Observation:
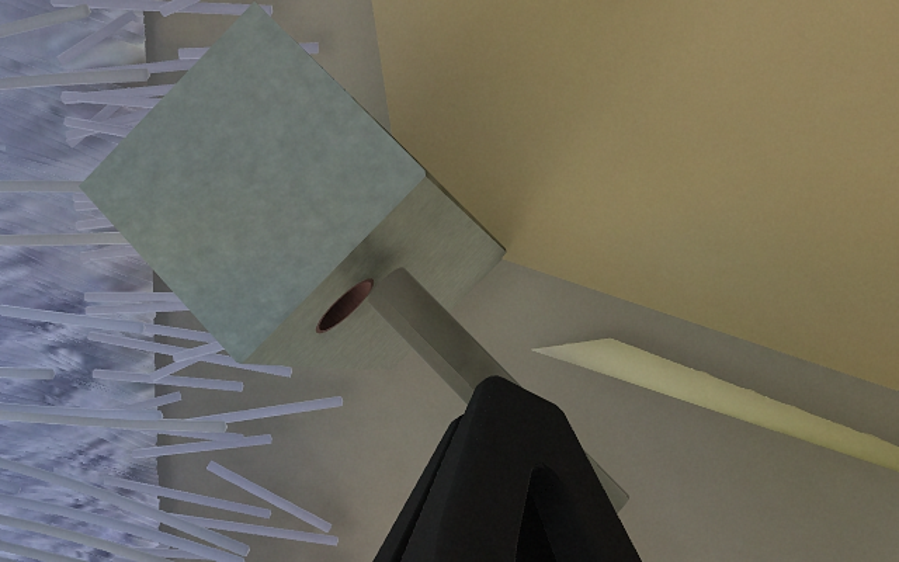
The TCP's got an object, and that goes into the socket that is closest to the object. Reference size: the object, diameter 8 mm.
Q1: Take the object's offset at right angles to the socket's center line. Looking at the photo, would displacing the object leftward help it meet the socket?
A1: Yes

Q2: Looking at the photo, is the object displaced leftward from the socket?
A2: No
